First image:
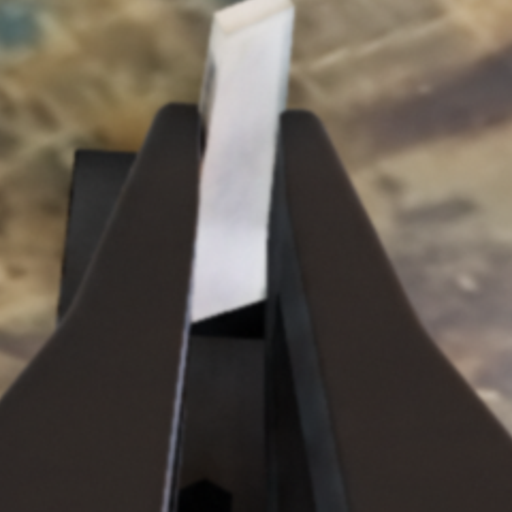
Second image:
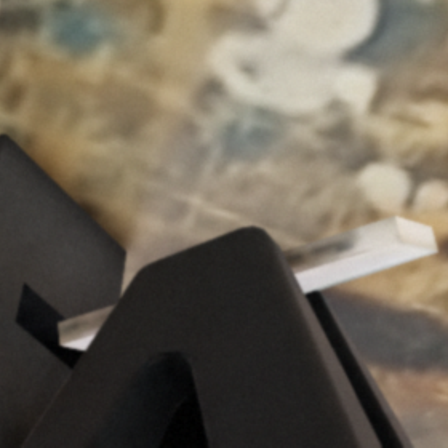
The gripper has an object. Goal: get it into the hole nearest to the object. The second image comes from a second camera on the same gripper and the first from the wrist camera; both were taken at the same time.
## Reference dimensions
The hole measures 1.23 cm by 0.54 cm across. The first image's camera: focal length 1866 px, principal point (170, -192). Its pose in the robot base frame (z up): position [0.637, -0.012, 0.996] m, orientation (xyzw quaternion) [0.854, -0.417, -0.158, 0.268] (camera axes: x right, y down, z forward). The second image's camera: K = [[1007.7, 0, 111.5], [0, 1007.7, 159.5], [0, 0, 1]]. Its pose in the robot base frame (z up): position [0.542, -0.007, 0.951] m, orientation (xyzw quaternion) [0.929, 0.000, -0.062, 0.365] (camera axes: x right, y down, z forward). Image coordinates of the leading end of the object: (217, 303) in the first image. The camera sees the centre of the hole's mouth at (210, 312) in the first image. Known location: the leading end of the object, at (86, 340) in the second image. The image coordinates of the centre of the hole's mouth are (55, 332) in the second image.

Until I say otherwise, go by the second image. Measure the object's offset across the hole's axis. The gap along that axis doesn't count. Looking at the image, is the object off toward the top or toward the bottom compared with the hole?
It's off toward the bottom of the image.
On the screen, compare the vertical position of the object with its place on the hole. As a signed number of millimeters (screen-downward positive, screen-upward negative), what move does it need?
-2.0 mm
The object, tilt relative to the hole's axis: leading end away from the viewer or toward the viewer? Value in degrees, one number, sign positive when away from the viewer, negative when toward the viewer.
1
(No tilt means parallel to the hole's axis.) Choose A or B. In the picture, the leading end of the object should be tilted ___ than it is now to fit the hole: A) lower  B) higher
A
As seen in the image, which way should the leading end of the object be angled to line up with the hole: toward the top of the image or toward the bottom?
bottom
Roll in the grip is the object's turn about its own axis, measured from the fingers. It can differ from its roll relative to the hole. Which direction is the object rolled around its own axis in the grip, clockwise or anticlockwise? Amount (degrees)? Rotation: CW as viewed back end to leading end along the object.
anticlockwise, 24°
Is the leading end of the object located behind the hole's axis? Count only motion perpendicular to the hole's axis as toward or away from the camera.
no
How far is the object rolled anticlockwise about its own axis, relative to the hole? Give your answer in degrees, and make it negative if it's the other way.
25
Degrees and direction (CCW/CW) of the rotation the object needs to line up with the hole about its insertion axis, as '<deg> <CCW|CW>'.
25 CW
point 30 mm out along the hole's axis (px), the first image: (230, 80)
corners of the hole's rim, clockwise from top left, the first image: (145, 285), (275, 293), (276, 340), (142, 332)
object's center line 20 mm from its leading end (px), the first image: (235, 155)
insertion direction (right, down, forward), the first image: [-0.04, 0.81, 0.59]
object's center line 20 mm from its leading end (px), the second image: (249, 288)
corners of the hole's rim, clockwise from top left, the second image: (24, 282), (92, 342), (86, 382), (15, 321)
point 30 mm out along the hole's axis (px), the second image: (295, 239)
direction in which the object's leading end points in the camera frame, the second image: [-0.80, 0.34, 0.50]
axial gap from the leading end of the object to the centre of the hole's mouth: 4.3 mm
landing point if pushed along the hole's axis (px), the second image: (55, 352)
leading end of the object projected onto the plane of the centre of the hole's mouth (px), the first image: (214, 333)
